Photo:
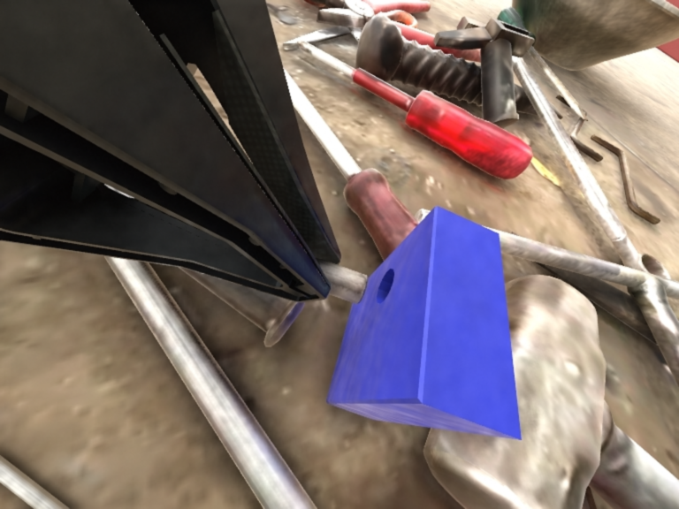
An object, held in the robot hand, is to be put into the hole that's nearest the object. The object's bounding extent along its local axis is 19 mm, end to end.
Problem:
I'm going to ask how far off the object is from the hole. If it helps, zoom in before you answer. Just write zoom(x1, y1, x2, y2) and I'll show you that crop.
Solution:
zoom(310, 250, 420, 360)
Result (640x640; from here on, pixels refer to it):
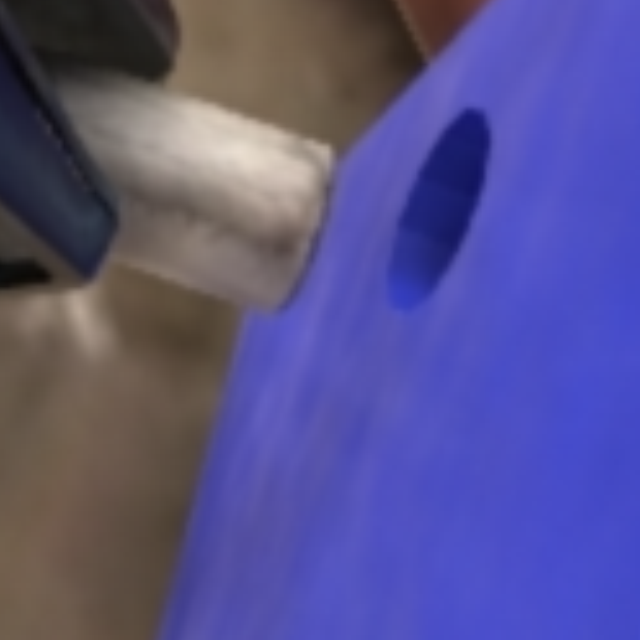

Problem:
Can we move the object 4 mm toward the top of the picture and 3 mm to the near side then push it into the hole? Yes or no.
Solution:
No. Tilt the object's back end 2 deg toward the top of the picture and 3 deg to the near side, pivoting on its leading end. Then make that move, and guide it straight in.
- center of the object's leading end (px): (308, 233)
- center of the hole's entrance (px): (436, 209)
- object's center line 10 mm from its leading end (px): (138, 172)
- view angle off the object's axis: 79 deg
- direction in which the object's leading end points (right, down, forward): [0.94, 0.34, 0.05]
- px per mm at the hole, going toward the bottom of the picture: 18.6

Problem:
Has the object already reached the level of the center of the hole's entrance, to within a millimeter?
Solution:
no
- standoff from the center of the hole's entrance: 5 mm
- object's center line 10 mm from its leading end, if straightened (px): (141, 166)
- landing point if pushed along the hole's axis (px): (395, 268)
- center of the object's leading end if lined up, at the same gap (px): (346, 172)
